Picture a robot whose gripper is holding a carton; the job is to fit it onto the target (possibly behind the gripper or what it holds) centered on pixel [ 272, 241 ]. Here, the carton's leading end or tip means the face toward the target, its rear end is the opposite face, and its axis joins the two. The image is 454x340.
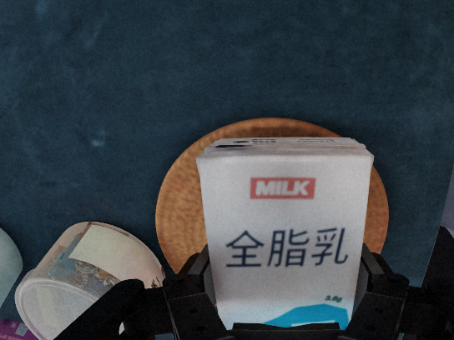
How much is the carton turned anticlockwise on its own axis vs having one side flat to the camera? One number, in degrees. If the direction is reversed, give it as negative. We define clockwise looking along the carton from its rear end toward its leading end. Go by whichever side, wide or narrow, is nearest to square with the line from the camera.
0
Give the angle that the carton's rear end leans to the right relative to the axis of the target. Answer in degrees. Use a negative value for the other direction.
-2
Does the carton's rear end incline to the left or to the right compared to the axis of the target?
Left
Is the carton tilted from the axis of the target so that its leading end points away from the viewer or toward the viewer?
Away
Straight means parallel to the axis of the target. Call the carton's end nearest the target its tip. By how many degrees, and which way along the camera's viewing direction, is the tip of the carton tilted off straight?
7° away from the camera
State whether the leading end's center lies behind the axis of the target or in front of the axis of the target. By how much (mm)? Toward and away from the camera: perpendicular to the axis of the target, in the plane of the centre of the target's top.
22 mm in front
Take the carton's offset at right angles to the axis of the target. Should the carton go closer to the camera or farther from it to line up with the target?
Farther
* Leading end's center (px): [285, 236]
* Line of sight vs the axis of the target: 37 deg
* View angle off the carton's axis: 28 deg
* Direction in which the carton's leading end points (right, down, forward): [0.03, -0.44, 0.90]
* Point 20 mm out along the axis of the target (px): [272, 261]
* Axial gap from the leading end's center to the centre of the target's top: 25 mm
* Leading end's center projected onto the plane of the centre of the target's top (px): [283, 212]
